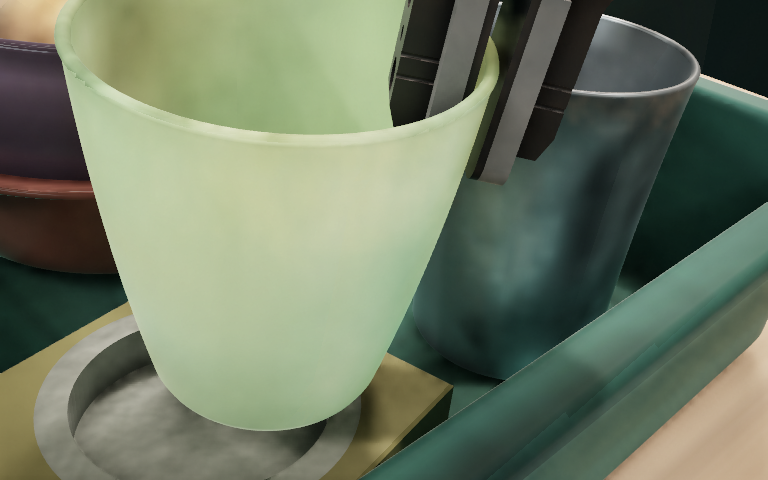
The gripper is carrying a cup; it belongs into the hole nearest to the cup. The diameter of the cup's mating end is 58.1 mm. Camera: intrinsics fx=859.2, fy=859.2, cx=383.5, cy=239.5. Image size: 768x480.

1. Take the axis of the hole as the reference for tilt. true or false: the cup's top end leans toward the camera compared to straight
true
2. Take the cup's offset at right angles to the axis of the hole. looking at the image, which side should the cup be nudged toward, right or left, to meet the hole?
left
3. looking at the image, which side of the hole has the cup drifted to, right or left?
right
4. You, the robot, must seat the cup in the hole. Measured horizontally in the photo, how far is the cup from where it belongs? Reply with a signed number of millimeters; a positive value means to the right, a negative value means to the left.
+14.7 mm
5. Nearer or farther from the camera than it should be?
farther
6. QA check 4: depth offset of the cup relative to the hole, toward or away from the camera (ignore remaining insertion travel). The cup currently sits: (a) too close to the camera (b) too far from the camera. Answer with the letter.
b
